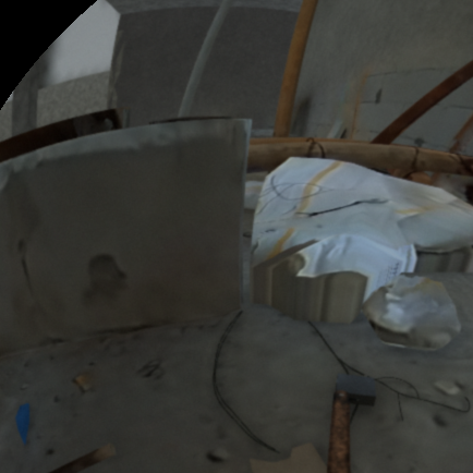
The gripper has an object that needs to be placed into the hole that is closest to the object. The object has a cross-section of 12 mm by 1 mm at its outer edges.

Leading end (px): [341, 391]
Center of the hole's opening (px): [348, 398]
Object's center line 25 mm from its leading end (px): [341, 407]
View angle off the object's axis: 26°
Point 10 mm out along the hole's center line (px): [348, 406]
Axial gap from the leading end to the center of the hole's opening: 2.0 mm
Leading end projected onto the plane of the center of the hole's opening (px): [341, 389]
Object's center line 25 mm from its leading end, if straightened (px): [341, 410]

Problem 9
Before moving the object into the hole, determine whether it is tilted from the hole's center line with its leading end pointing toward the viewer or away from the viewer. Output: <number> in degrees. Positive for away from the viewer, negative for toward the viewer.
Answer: 6

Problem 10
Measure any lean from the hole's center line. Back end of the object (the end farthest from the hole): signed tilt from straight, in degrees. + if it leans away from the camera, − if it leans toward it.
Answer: -6°

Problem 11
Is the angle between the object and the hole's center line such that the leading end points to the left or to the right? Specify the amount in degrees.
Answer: 0°

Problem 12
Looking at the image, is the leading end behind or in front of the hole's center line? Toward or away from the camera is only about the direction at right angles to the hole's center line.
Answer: In front

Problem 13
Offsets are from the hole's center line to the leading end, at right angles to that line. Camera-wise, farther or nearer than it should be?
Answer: Nearer
